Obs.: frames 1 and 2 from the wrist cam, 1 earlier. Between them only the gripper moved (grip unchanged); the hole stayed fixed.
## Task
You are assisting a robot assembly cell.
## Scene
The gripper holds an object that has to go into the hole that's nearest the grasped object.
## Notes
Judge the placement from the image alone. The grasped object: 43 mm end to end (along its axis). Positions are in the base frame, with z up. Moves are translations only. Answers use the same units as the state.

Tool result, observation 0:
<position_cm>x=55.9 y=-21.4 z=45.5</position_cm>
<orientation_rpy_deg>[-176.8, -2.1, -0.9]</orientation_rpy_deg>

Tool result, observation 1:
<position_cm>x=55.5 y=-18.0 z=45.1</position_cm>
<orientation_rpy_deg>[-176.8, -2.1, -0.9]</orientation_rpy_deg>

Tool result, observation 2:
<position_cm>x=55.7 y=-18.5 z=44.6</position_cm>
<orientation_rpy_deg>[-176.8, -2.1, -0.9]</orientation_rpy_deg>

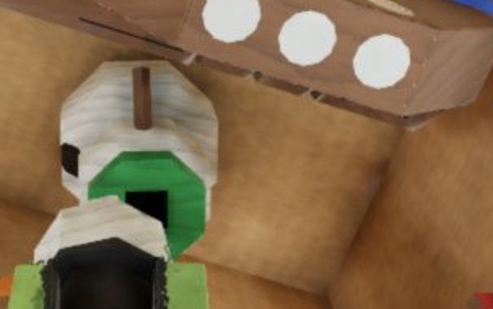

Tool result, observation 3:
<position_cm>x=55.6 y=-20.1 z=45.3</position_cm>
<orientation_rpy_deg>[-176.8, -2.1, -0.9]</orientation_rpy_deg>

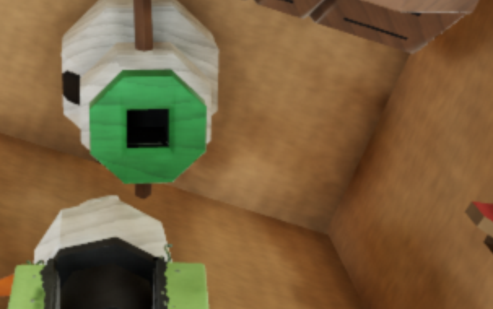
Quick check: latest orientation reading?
[-176.8, -2.1, -0.9]
